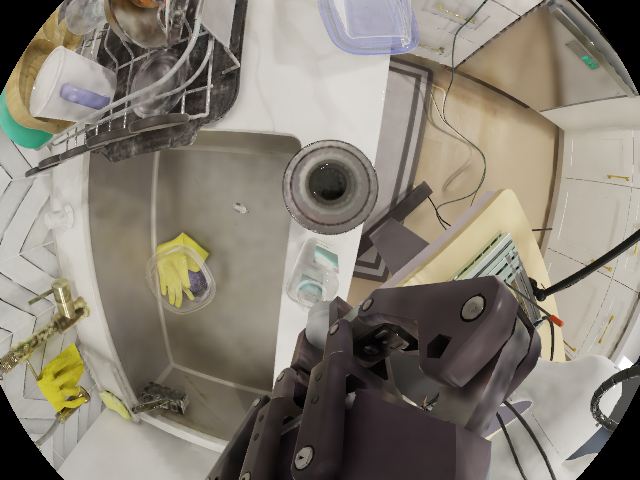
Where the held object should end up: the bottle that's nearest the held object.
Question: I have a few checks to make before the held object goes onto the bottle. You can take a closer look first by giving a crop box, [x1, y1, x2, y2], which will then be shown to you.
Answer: [270, 240, 390, 360]
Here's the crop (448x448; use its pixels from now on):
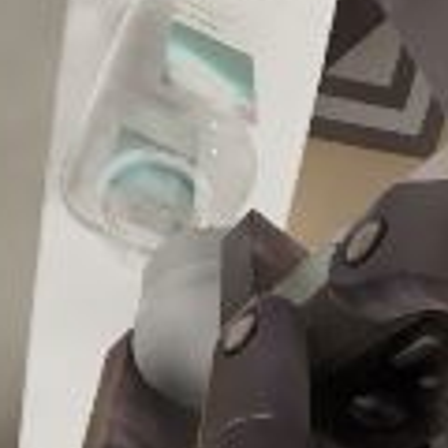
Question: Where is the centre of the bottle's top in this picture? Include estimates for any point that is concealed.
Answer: [147, 235]
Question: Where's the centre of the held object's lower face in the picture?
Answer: [211, 287]
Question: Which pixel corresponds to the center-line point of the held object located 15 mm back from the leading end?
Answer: [211, 335]
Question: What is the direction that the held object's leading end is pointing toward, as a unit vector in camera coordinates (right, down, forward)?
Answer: [0.02, -0.18, 0.98]
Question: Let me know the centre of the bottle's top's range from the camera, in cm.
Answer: 17.4 cm
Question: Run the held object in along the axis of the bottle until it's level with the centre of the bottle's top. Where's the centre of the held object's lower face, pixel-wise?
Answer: [214, 216]
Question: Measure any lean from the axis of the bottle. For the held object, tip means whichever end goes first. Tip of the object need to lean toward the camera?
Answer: Yes
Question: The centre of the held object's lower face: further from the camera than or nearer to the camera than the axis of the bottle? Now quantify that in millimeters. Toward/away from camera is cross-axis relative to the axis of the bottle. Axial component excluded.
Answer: nearer, 5.6 mm
